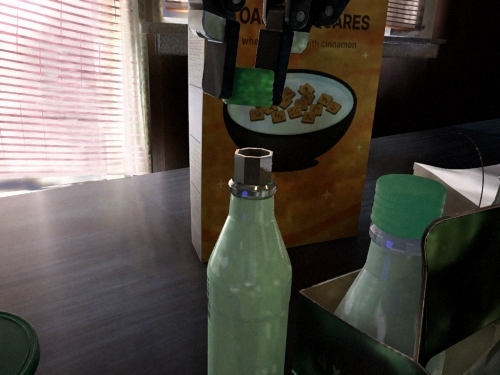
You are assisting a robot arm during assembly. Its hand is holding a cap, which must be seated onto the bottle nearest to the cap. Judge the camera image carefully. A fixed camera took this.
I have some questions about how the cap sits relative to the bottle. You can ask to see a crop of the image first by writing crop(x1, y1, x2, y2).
crop(190, 50, 320, 180)
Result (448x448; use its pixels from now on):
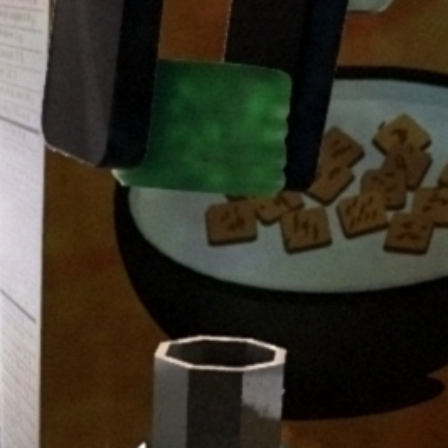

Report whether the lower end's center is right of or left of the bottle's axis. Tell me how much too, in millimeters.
Left, 4 mm

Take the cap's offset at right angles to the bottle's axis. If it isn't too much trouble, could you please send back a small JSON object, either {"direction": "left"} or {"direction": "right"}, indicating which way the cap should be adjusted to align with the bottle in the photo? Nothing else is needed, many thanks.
{"direction": "right"}

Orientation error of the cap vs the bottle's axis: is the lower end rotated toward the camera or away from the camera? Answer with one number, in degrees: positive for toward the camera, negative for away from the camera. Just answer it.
7

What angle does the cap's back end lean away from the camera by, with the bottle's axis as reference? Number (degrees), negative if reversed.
7

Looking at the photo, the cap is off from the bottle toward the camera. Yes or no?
No

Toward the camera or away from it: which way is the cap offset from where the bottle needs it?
Away

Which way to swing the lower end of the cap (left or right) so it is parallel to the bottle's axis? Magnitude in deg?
Right, 2°

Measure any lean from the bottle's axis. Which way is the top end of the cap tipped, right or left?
It's tipped right.
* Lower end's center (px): (197, 191)
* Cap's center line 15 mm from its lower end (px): (205, 88)
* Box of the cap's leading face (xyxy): [112, 184, 281, 197]
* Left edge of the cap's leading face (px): (112, 184)
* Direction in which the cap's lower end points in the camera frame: [-0.08, 0.97, 0.21]
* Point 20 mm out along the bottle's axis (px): (226, 220)
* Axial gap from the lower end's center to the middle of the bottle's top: 23 mm
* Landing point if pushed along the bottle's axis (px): (192, 339)
